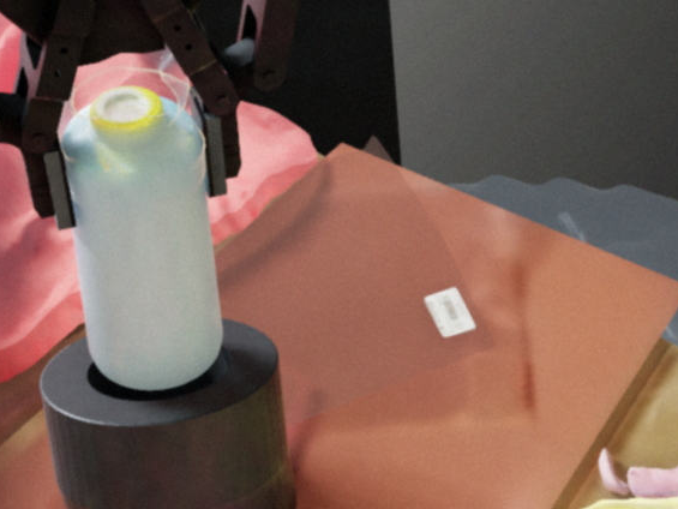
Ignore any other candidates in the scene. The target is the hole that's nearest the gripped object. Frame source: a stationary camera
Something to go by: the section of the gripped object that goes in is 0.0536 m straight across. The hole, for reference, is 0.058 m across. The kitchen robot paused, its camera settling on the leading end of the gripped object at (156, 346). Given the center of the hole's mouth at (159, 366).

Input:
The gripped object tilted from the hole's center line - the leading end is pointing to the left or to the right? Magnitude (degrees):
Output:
0°
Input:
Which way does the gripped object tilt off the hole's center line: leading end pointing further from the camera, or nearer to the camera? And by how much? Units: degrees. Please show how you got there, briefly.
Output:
If it were straight, the gripped object would be seen about 64° from end-on
It's seen about 46° from end-on
Its tail end leans 64 - 46 = 18° nearer to the camera, so its leading end points further from the camera
Final answer: 18° further
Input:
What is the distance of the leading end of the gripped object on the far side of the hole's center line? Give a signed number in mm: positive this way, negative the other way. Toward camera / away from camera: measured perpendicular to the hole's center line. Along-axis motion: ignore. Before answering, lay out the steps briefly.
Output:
Leading end at (156, 346), hole at (159, 366)
Gap along the axis ≈ 8.9 mm
Pushed straight in, it lands at (159, 366)
Its miss has a component of 0.0 px further from the camera
Scale that way ≈ 1.11 px/mm
Offset = 0.0 / 1.11 = 0.0 mm
Final answer: 0.0
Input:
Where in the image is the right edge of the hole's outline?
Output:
(230, 356)
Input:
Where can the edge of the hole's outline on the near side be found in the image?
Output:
(163, 399)
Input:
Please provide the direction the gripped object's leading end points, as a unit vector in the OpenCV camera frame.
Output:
[0.03, 0.71, 0.70]
